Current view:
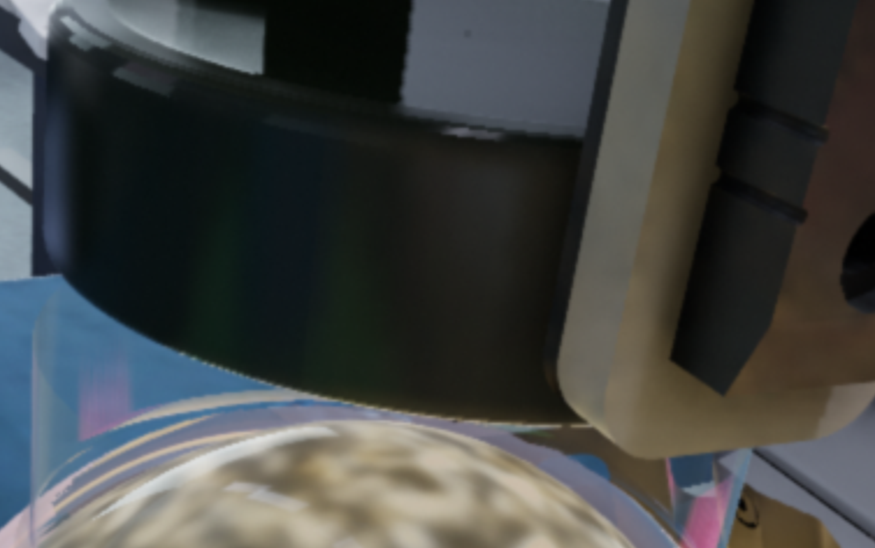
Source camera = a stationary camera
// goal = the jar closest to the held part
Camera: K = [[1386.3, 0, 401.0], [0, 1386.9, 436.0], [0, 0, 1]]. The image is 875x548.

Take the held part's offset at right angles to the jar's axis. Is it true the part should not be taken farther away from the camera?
Yes
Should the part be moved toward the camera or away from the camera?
toward the camera
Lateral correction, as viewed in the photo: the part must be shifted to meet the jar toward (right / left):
Left
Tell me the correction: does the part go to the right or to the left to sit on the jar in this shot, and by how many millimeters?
To the left, 2.2 millimeters
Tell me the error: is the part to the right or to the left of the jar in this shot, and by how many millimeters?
To the right, 2.2 millimeters
